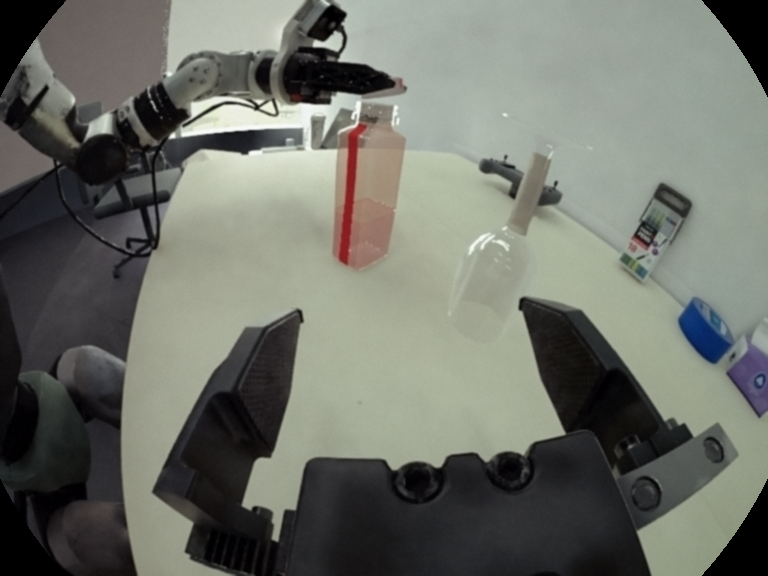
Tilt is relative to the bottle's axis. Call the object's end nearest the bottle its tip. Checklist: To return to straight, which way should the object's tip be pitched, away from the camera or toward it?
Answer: The tip should be pitched 7° away from the camera.
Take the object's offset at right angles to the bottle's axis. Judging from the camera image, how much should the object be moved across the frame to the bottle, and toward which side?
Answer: 3.7 mm toward the left
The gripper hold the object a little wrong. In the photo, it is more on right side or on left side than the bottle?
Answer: Right side
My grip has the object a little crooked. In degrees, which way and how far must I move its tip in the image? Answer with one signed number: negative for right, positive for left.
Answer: 16°
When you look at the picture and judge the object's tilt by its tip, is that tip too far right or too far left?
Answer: The tip is too far right.
